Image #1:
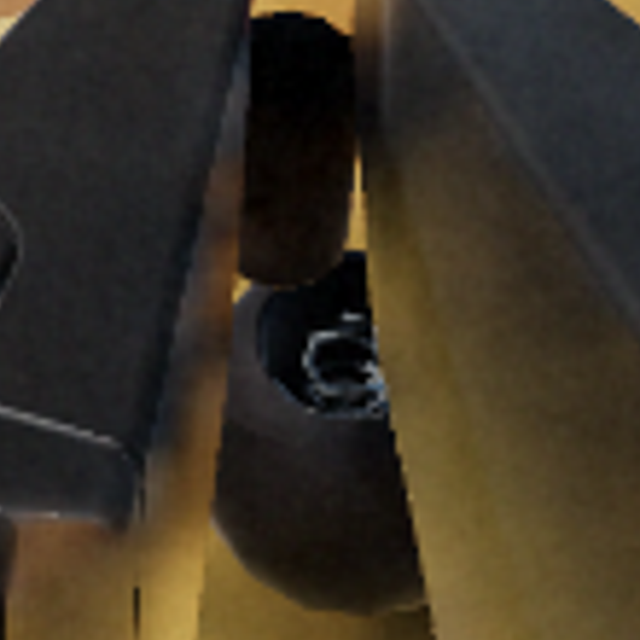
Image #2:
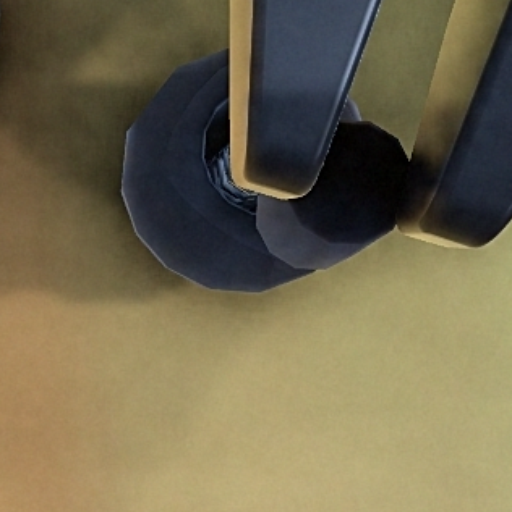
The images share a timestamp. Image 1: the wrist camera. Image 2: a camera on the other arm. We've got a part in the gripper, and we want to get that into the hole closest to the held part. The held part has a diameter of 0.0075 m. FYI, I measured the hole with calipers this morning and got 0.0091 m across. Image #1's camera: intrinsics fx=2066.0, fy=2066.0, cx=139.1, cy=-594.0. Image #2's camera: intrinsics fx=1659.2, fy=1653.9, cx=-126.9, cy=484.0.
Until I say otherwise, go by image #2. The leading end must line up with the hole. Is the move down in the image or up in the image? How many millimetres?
Up, 5.1 mm
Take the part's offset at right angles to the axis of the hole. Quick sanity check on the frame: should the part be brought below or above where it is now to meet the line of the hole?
Above
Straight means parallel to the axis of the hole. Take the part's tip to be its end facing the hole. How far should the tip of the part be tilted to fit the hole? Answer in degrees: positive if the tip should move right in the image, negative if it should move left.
-6.3°
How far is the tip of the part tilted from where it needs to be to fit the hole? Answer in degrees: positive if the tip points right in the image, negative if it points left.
+6.3°
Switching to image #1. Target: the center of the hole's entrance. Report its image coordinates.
[348, 336]
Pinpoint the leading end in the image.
[277, 236]
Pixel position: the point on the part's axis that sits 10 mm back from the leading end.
[289, 94]
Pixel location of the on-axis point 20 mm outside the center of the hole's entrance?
[341, 59]
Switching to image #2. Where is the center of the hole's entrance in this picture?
[270, 148]
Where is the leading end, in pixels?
[311, 214]
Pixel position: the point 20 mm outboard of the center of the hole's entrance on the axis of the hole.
[364, 70]
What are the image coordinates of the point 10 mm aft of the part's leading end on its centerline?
[341, 188]
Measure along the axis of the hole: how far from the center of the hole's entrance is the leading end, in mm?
2.7 mm
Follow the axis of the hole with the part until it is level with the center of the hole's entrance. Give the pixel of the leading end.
[300, 221]
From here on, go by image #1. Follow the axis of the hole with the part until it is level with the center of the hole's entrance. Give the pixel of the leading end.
[278, 270]
